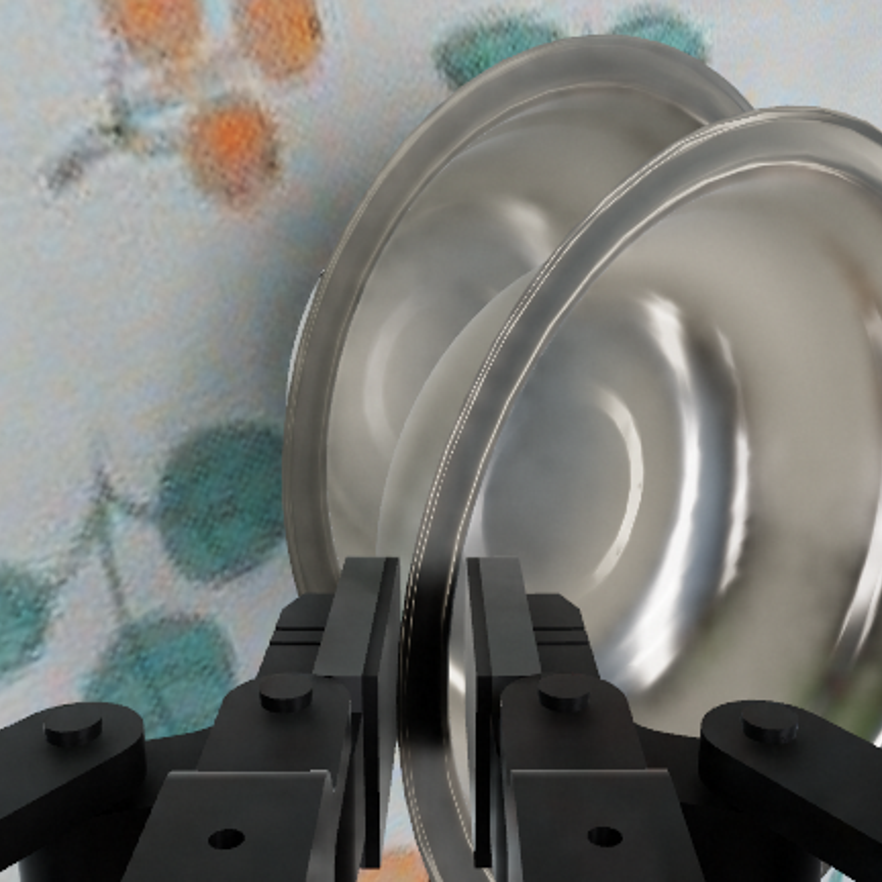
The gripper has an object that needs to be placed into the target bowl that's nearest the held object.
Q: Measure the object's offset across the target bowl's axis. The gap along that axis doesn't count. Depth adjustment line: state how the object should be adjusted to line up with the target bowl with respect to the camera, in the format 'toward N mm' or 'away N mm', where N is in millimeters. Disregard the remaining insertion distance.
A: away 8.9 mm

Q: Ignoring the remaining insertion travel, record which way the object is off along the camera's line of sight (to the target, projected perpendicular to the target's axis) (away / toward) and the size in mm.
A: Toward, 8.9 mm

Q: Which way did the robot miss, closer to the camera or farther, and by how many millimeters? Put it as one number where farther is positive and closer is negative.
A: -8.9 mm

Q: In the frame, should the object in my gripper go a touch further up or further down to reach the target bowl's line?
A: up

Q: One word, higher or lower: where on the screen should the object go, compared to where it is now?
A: higher
